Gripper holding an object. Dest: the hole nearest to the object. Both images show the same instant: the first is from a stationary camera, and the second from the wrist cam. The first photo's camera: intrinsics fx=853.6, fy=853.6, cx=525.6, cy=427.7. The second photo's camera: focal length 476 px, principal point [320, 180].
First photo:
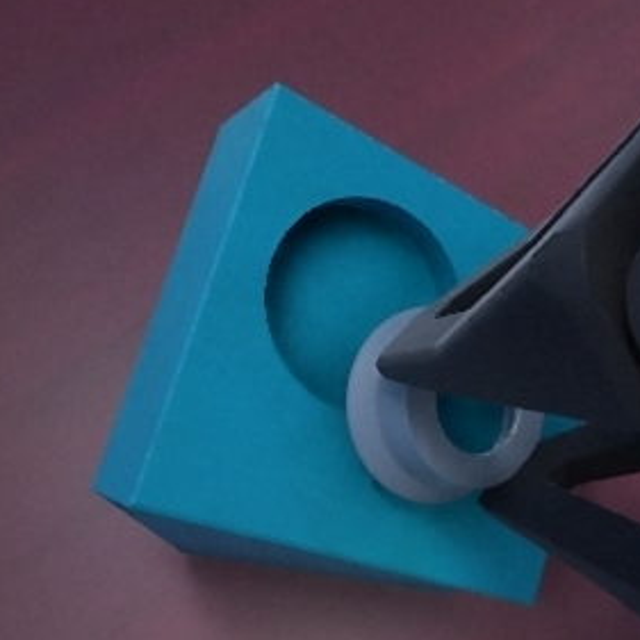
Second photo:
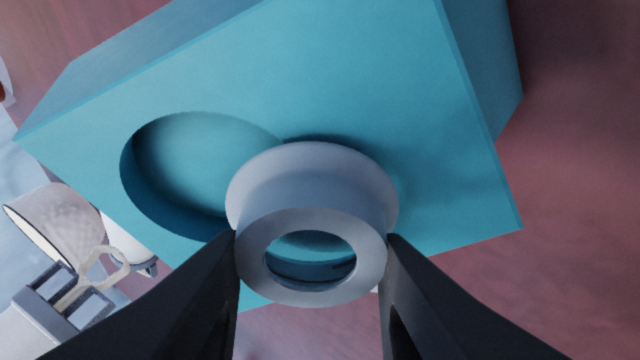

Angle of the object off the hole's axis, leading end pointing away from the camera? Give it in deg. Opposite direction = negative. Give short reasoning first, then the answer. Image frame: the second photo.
If it were straight, the object would be seen about 47° from end-on
It's seen about 44° from end-on
Its tail end leans 47 - 44 = 3° towards the camera, so its leading end points away from the camera
Final answer: 3
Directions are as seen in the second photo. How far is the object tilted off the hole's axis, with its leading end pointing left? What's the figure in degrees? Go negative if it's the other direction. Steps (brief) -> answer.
Leading end at [312, 209]
10 mm back along its center line: [311, 243]
If it were straight, that would be at [311, 245]
The difference has a component of 0.5 px left
At about 4.8 px/mm, that's 0.5 / 4.8 = 0.1 mm
Its tail end leans asin(0.1 / 10) = 1° that way, so its leading end points right
Final answer: -1
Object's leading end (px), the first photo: [434, 405]
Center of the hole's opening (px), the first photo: [371, 306]
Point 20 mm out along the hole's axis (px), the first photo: [424, 297]
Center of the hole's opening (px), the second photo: [214, 186]
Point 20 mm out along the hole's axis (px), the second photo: [196, 259]
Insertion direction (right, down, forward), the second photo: [0.01, -0.69, 0.72]
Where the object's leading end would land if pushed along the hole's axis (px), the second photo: [312, 199]
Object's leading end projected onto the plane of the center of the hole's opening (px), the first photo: [425, 405]
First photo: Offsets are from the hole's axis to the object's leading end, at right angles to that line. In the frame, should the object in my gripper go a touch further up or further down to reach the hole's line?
up
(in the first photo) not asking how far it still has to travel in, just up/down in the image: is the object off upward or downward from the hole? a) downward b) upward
a
